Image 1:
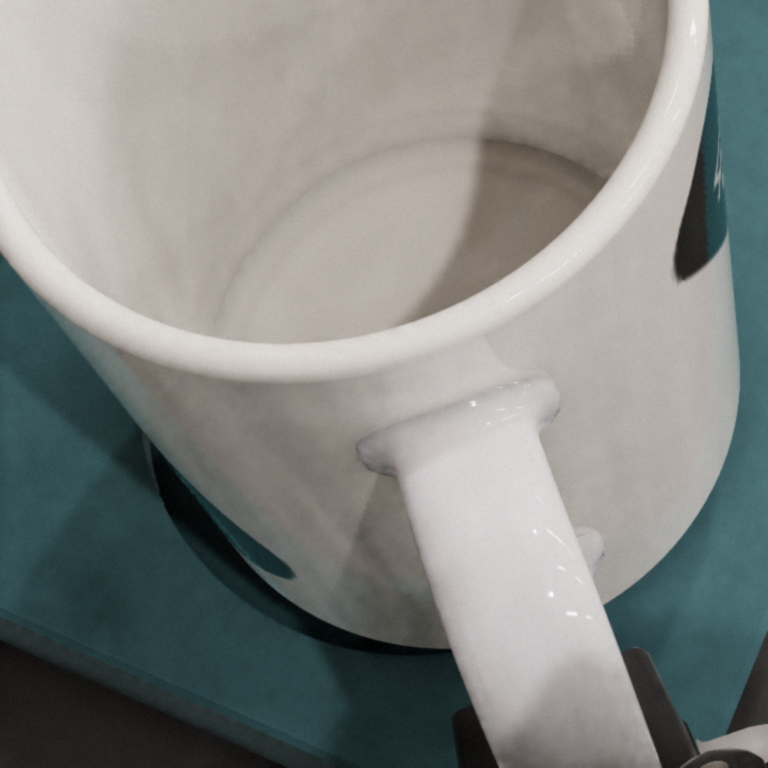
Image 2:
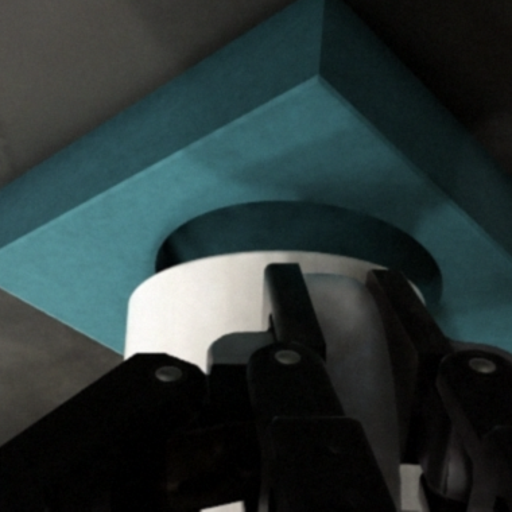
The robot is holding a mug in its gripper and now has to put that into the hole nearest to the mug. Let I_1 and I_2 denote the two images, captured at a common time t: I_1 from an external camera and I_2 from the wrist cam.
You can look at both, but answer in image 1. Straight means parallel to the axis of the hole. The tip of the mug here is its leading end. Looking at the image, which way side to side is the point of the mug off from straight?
Right

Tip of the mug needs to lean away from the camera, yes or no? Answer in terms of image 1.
Yes

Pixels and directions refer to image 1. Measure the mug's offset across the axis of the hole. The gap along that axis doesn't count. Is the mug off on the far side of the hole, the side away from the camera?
No

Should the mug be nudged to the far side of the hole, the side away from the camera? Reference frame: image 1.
Yes

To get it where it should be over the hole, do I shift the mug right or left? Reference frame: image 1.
left

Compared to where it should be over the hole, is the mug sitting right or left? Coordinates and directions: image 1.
right

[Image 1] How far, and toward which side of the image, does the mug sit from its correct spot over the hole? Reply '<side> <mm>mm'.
right 7.6mm
